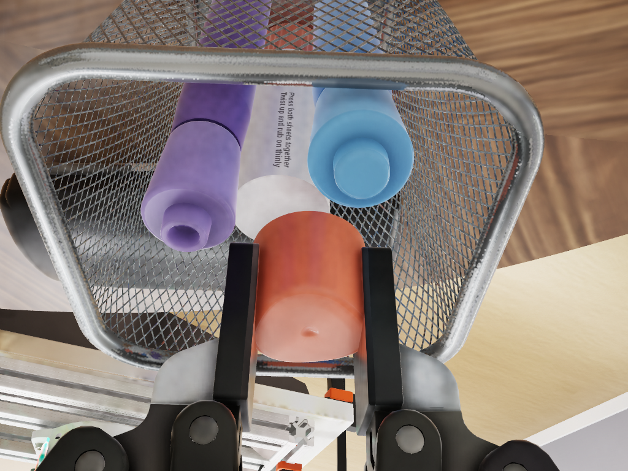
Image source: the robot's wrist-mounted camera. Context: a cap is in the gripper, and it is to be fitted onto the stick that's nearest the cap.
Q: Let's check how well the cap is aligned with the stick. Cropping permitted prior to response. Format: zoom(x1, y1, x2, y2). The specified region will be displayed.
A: zoom(140, 110, 420, 390)
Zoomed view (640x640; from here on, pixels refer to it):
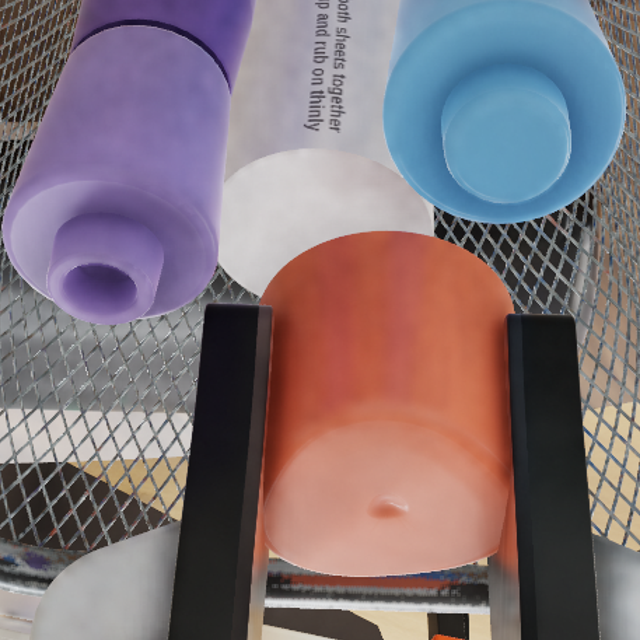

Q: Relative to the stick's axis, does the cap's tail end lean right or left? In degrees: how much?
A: Right, 1 degree

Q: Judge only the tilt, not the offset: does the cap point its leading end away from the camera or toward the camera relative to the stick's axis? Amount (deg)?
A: Away, 2 degrees

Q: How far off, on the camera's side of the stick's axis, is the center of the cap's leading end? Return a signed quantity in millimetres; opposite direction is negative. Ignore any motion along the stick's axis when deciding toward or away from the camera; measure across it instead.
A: 0.7

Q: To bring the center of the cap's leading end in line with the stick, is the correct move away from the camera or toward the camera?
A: Away
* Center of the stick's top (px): (319, 235)
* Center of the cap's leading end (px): (385, 324)
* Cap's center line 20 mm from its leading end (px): (387, 471)
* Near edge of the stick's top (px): (322, 147)
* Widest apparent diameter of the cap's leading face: 258 px
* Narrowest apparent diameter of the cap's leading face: 180 px
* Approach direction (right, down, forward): [0.01, -0.72, 0.69]
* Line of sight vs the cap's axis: 46 degrees
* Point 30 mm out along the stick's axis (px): (304, 443)
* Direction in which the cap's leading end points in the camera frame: [-0.01, -0.70, 0.72]

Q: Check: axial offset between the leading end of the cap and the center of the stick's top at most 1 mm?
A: No
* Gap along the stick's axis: 14.1 mm
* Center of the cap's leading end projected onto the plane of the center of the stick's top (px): (388, 234)
